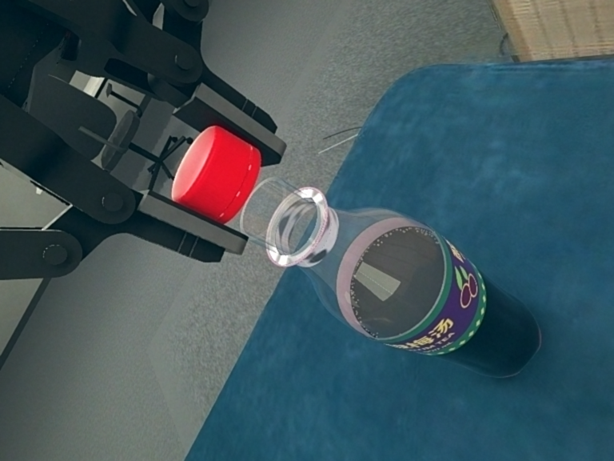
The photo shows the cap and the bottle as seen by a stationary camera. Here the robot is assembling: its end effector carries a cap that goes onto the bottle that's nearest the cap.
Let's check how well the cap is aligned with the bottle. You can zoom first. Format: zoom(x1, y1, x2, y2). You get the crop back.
zoom(180, 140, 320, 280)
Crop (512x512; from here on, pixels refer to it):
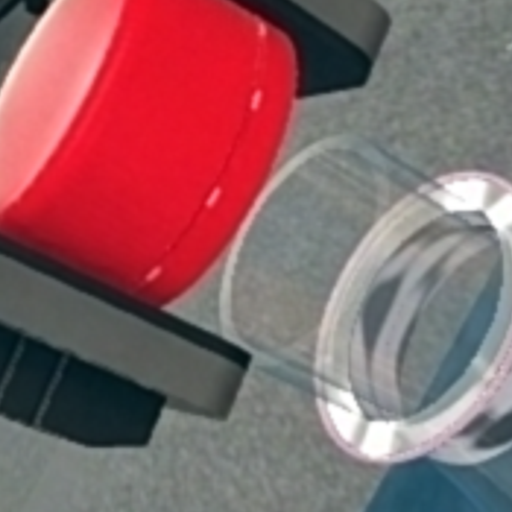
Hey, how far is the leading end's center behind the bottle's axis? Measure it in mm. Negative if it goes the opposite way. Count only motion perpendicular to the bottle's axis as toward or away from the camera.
6.8
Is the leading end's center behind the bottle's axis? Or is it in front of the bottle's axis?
behind
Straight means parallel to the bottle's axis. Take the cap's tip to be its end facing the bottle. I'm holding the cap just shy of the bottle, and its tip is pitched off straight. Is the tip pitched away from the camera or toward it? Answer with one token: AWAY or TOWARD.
TOWARD
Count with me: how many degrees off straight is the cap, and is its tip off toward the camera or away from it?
6 degrees, toward the camera.
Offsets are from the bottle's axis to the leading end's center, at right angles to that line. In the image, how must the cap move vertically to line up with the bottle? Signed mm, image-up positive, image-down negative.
-2.1 mm
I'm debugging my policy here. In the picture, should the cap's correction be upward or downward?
Downward
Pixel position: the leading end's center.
(202, 169)
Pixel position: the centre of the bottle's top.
(299, 248)
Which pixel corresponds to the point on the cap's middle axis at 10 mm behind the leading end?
(111, 120)
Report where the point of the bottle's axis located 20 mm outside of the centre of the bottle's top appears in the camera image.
(129, 154)
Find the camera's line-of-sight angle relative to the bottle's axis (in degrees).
59
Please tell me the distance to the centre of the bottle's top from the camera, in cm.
13.6 cm
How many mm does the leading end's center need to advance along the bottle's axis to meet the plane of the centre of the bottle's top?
9.8 mm
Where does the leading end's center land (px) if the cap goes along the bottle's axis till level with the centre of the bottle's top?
(279, 212)
